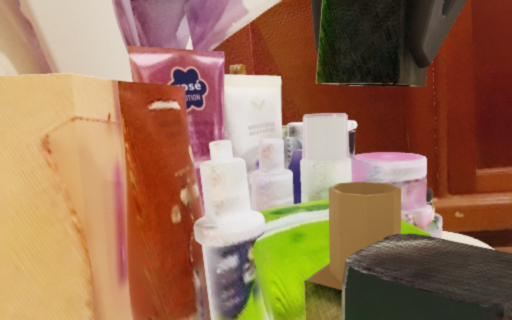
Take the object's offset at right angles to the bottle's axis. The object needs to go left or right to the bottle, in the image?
Left
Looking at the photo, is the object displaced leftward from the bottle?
No
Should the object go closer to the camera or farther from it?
Closer
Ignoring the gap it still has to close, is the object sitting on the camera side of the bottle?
No
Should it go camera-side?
Yes.
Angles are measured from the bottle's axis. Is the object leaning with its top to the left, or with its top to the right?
Top to the right
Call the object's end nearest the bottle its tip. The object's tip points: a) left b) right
a
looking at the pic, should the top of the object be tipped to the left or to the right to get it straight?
left
